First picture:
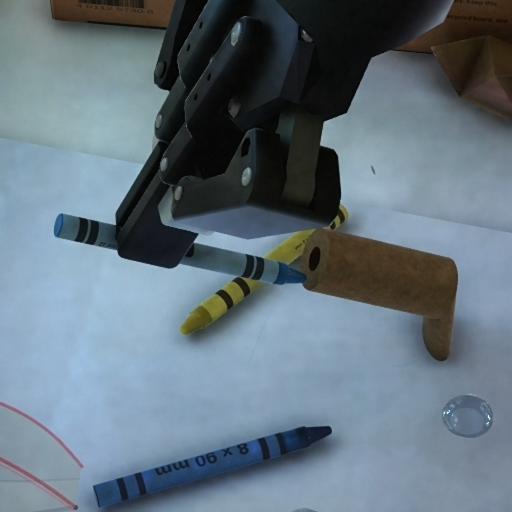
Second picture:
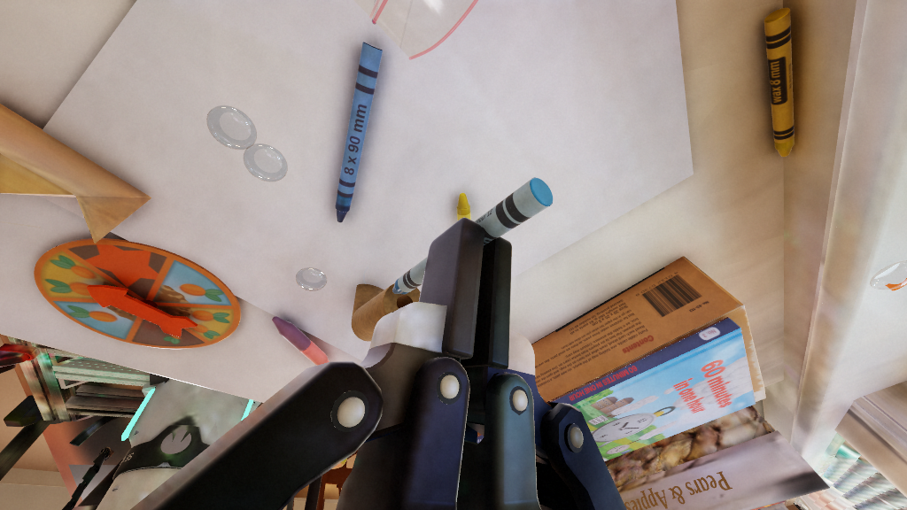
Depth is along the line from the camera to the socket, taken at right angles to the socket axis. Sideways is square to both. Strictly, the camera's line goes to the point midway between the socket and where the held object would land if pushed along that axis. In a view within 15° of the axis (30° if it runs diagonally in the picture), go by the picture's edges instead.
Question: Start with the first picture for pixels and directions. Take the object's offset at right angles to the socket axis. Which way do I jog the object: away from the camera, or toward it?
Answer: away

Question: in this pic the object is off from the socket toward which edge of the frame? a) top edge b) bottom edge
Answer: b

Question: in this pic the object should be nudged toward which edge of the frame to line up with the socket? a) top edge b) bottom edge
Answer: a

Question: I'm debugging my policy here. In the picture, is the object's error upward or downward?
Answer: Downward
